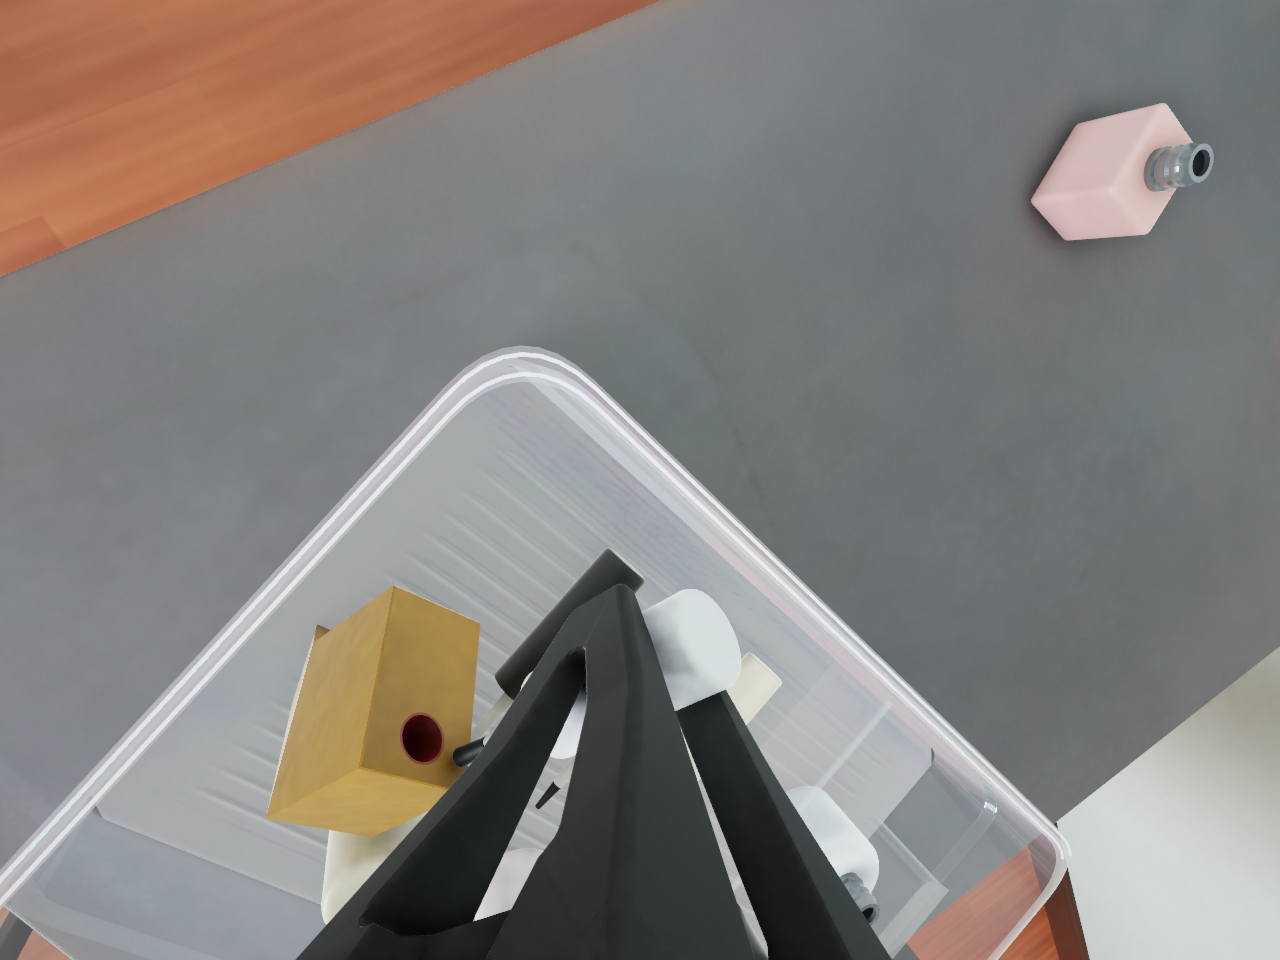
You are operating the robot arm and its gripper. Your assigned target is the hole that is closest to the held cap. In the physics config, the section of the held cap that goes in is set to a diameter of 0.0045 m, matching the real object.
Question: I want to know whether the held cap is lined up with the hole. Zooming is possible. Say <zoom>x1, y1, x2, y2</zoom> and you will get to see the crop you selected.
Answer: <zoom>330, 660, 500, 830</zoom>
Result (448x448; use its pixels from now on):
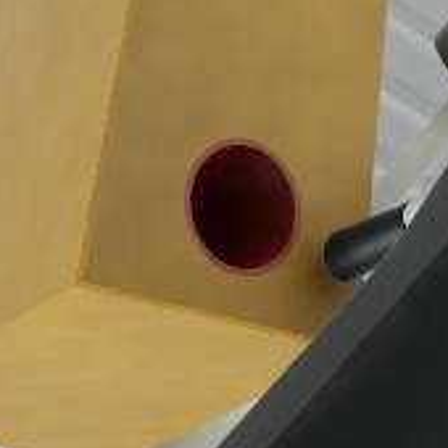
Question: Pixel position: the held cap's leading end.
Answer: x=344, y=256
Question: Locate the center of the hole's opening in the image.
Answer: x=243, y=205
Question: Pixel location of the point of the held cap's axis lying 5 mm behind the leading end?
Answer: x=381, y=238
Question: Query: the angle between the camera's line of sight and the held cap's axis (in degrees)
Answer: 39°
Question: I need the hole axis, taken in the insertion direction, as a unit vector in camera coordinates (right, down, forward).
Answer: [-0.75, 0.50, 0.43]
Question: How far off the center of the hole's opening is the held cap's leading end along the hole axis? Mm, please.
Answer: 1.8 mm
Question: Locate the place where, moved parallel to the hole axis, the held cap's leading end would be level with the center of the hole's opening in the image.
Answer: x=331, y=262
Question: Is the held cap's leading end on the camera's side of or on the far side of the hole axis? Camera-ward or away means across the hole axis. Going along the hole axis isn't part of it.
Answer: Far side
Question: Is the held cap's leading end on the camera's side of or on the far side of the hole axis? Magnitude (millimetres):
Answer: Far side, 6.1 mm
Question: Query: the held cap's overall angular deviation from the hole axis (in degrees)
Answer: 2°
